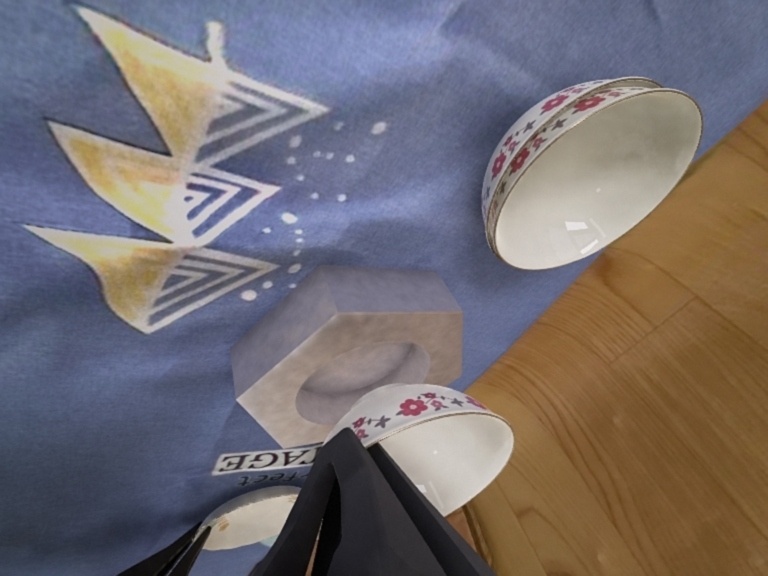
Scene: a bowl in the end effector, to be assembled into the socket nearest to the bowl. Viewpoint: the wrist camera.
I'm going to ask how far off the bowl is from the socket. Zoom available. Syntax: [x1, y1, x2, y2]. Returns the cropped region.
[190, 130, 540, 480]
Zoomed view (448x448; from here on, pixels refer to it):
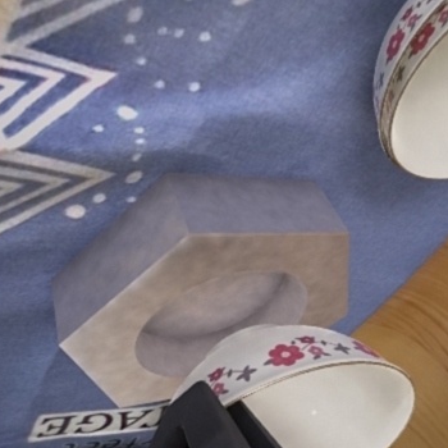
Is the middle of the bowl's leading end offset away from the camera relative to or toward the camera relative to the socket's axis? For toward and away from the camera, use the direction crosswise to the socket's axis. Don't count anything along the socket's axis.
toward
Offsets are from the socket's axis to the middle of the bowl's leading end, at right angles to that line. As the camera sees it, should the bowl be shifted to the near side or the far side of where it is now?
the far side
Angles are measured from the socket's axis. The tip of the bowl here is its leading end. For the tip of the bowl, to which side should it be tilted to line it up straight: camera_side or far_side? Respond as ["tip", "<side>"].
["tip", "camera_side"]
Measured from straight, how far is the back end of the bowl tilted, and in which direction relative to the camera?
8°, toward the camera
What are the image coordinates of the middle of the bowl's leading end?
x=249, y=359
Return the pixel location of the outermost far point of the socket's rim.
x=239, y=364
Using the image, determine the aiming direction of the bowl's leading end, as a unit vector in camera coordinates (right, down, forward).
[-0.33, -0.58, 0.74]
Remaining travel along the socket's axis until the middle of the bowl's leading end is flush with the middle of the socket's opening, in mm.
33.4 mm
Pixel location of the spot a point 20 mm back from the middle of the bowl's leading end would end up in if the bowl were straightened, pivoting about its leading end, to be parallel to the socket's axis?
x=269, y=410
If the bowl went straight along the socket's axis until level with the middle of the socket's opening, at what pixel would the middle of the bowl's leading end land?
x=222, y=288
